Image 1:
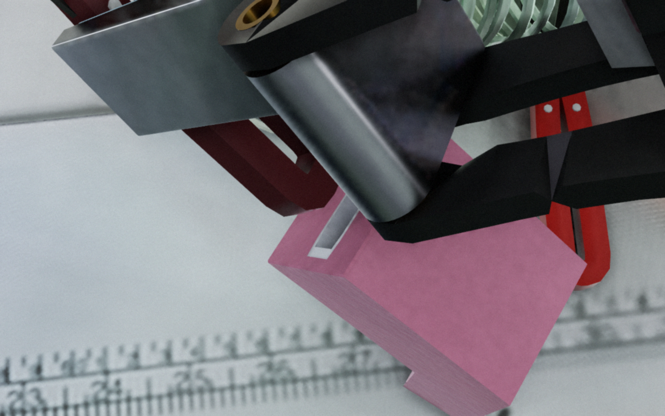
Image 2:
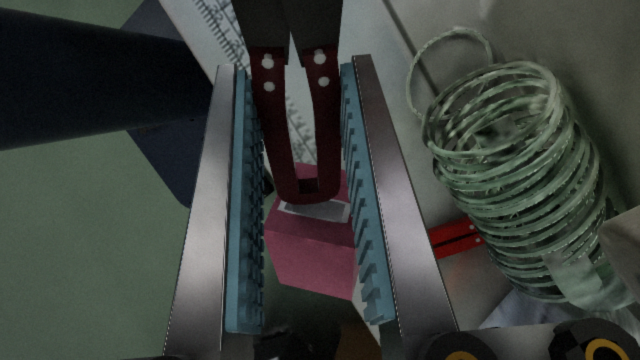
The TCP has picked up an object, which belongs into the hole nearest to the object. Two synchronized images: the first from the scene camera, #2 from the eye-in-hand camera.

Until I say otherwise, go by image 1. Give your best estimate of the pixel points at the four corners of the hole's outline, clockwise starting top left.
(370, 157), (391, 156), (332, 249), (313, 246)

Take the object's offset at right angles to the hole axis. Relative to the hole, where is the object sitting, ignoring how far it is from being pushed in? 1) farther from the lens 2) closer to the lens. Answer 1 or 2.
2

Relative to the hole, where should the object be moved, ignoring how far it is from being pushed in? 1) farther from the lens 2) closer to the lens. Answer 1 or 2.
1

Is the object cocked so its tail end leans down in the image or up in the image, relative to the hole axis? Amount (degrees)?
Up, 4.1°

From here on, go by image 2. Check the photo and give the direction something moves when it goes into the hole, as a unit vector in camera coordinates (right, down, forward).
[0.05, 0.65, 0.76]

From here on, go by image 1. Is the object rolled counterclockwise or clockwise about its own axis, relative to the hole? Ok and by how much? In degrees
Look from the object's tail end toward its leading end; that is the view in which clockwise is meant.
Counterclockwise, 20.4°

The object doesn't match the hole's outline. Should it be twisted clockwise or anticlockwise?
clockwise

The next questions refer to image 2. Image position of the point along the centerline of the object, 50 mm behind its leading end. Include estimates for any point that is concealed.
(299, 103)

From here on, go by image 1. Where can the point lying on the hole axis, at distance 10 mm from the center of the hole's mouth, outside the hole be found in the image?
(320, 175)

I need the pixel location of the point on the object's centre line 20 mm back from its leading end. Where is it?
(265, 129)

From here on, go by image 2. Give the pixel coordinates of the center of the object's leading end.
(309, 196)

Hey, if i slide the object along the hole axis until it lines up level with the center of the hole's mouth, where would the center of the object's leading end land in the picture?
(311, 206)

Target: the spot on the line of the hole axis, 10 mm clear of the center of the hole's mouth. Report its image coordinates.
(313, 192)

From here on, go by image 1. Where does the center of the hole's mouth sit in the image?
(352, 201)

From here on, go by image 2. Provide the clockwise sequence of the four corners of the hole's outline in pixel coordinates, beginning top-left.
(290, 193), (345, 203), (341, 221), (283, 210)

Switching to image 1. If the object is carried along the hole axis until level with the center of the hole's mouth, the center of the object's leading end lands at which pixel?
(349, 207)

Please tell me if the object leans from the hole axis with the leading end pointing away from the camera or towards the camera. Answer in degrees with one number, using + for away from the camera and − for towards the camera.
4.8

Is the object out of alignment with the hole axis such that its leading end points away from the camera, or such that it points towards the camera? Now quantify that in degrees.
Away, 4.8°

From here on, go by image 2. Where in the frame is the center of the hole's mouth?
(314, 206)

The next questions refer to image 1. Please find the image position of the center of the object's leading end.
(327, 189)

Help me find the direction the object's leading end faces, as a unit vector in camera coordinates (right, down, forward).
[0.64, 0.61, 0.46]
